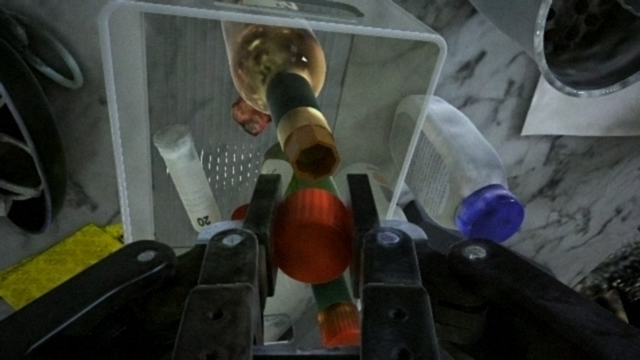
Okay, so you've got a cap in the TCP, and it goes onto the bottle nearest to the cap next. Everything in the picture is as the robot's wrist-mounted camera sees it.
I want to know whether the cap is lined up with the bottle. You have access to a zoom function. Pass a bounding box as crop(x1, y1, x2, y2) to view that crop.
crop(200, 120, 430, 350)
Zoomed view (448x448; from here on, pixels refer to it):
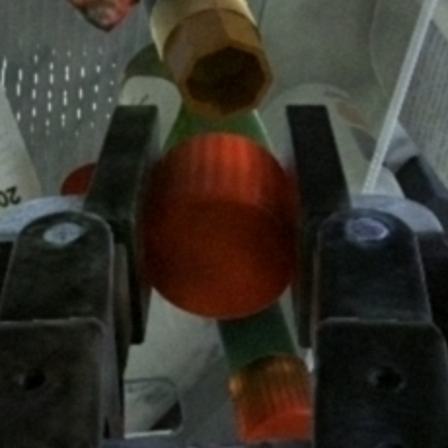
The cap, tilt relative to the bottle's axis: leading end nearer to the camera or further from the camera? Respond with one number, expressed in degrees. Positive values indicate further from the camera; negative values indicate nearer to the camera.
13
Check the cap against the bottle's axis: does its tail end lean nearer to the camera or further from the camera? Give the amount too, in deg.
13° nearer
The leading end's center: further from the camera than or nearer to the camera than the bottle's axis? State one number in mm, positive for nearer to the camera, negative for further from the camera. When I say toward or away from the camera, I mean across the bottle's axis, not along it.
-0.5
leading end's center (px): x=219, y=192
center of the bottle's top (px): x=225, y=82
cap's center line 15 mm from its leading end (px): x=220, y=245
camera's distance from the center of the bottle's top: 16.7 cm
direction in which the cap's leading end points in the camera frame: [-0.02, -0.45, 0.89]
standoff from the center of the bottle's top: 27.5 mm
